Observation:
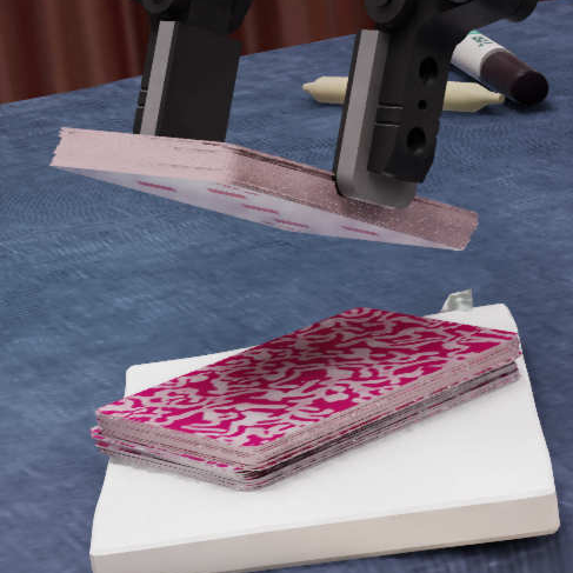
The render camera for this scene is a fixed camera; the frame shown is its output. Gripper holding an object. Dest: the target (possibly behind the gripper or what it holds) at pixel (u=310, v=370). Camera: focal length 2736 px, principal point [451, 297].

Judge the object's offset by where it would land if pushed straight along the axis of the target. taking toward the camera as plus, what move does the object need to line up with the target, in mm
+6.0 mm
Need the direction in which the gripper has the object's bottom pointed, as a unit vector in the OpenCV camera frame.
[-0.18, 0.98, -0.05]
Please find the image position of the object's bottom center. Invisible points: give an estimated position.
[262, 211]
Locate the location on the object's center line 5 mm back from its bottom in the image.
[265, 190]
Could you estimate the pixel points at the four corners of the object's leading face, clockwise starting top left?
[41, 166], [227, 187], [471, 253], [291, 231]
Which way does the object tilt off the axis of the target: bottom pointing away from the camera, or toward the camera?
Toward
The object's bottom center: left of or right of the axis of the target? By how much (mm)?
Left, 6.2 mm
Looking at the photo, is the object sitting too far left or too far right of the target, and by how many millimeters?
Too far left, 6.2 mm
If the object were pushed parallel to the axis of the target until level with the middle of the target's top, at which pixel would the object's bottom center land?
[283, 366]
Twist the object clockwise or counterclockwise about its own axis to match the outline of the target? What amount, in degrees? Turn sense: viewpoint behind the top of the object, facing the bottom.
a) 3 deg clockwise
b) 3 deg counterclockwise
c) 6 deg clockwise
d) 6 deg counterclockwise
c
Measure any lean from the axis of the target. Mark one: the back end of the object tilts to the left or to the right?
right
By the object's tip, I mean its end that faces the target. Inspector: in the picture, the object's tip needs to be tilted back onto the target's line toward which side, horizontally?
Right
